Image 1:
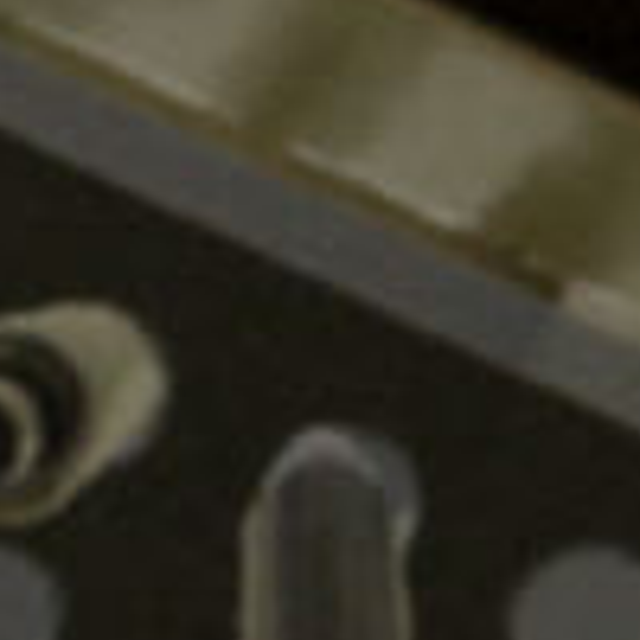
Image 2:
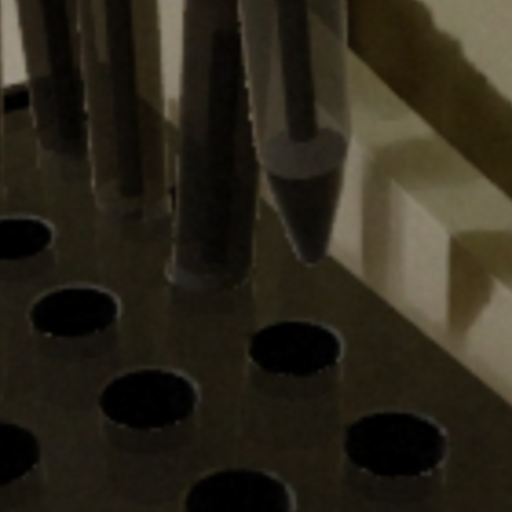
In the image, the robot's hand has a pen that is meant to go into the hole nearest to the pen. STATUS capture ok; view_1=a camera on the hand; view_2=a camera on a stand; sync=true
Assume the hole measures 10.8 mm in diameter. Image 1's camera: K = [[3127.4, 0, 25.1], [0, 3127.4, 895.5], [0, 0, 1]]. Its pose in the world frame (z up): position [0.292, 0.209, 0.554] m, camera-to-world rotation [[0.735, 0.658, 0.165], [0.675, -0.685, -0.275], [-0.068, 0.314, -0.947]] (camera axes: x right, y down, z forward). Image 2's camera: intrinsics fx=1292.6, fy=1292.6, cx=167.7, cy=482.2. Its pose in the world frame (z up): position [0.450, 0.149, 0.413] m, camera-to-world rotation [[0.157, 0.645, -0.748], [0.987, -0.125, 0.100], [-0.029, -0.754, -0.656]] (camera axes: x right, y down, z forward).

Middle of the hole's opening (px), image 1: (339, 509)
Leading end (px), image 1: (319, 449)
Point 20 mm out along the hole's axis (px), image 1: (347, 567)
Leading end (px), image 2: (312, 258)
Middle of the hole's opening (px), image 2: (294, 346)
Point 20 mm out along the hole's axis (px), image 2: (300, 192)
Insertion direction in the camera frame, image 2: [0.03, 0.75, 0.66]
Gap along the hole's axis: 8.3 mm
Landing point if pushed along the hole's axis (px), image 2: (309, 318)
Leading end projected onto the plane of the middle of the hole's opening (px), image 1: (317, 429)
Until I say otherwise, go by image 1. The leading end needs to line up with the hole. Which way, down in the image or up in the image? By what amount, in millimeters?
6.0 mm down
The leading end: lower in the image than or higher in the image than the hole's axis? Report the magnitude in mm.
6.0 mm higher
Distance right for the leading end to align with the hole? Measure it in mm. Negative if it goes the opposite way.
+1.8
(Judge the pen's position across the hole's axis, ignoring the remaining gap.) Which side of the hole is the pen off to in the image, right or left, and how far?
Left, 1.8 mm
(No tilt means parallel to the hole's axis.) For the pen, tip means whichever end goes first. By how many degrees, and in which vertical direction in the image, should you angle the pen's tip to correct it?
10.8° down
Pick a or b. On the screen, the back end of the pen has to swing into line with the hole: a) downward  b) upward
b
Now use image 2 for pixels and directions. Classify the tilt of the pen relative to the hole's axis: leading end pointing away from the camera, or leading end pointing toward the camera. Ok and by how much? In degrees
9.0 degrees away
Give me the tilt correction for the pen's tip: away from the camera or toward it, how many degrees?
Toward the camera, 9.0°
